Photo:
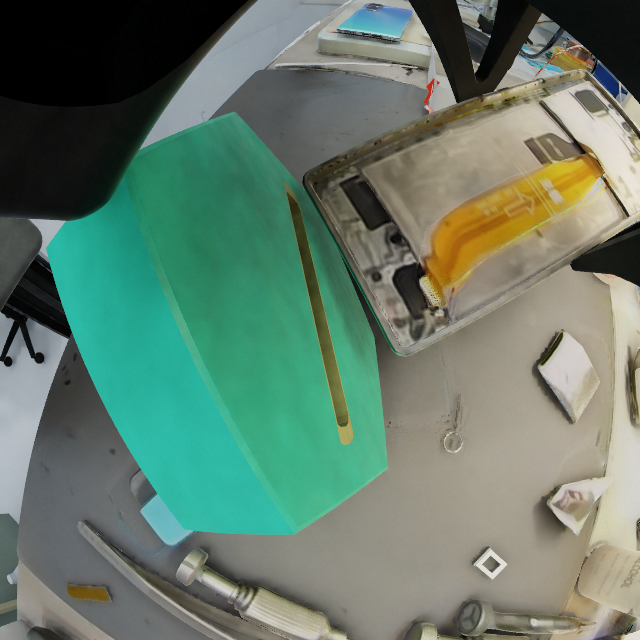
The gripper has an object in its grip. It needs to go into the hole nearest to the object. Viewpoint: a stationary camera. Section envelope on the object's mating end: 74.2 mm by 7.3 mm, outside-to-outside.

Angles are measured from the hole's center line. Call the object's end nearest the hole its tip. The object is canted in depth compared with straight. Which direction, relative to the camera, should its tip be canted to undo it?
Away from the camera
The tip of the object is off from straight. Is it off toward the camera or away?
toward
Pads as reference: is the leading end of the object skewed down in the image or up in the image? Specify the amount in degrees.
1° down
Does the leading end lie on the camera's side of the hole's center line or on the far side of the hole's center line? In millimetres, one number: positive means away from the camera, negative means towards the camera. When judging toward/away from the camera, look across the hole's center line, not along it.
17
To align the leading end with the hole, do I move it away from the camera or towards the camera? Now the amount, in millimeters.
17 mm towards
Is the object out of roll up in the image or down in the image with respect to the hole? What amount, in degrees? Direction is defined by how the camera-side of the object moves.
13° down
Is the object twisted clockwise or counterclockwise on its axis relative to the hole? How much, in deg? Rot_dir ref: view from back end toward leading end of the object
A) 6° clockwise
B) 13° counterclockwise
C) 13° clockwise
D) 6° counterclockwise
B
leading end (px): (343, 260)
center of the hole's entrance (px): (314, 293)
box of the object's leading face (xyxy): [300, 182, 393, 357]
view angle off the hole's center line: 71°
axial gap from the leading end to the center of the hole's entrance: 8 mm
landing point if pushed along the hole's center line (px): (322, 269)
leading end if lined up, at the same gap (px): (339, 283)
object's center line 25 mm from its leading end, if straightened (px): (414, 231)
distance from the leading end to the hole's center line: 18 mm
